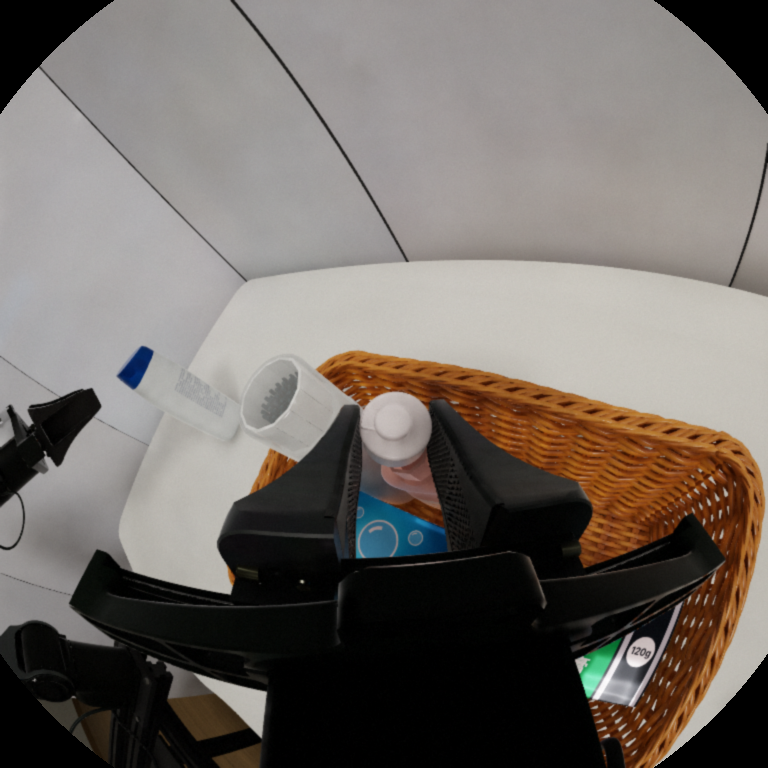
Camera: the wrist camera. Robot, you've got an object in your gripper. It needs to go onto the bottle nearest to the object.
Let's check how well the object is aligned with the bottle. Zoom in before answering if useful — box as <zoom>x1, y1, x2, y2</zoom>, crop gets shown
<zoom>340, 390, 470, 520</zoom>
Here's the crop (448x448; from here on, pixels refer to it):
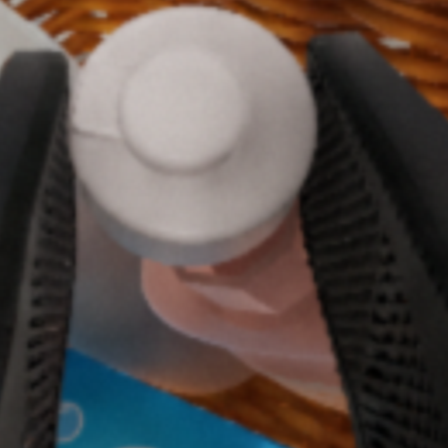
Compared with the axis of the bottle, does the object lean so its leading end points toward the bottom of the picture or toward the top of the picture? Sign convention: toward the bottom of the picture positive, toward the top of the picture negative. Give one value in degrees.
-7
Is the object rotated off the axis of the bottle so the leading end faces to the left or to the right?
left
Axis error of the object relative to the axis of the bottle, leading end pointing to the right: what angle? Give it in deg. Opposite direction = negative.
-25
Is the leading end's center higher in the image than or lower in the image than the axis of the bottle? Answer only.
higher
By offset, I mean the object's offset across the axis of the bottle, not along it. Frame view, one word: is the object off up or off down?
up
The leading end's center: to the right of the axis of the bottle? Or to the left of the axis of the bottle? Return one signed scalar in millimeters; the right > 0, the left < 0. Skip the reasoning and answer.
0.3
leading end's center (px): (189, 157)
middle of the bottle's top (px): (226, 210)
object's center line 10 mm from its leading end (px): (191, 131)
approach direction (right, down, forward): [0.44, 0.47, 0.76]
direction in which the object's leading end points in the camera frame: [0.01, 0.42, 0.91]
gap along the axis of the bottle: 11.4 mm
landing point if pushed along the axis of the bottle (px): (228, 190)
